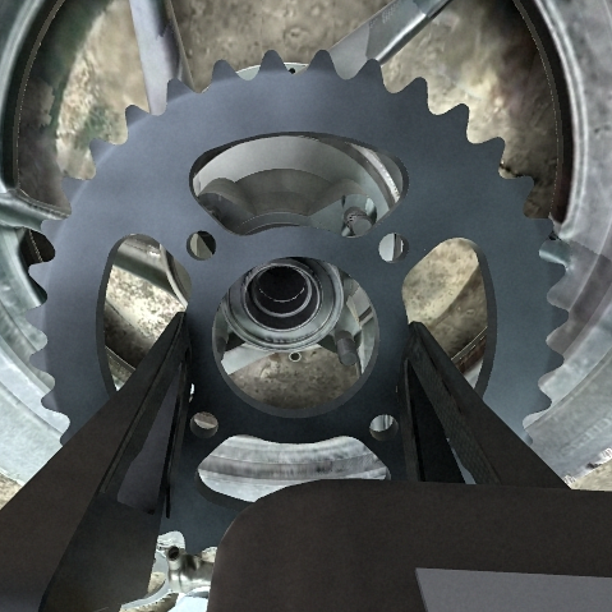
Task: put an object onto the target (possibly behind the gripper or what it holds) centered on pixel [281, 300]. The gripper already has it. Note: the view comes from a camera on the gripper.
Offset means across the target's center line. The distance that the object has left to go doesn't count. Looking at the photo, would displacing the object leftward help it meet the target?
Yes
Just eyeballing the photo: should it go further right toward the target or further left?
It should go further left.
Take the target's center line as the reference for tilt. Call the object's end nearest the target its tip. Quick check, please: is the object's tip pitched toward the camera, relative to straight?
No
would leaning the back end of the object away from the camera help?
yes
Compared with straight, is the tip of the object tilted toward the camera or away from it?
The tip is tilted 14.7° away from the camera.
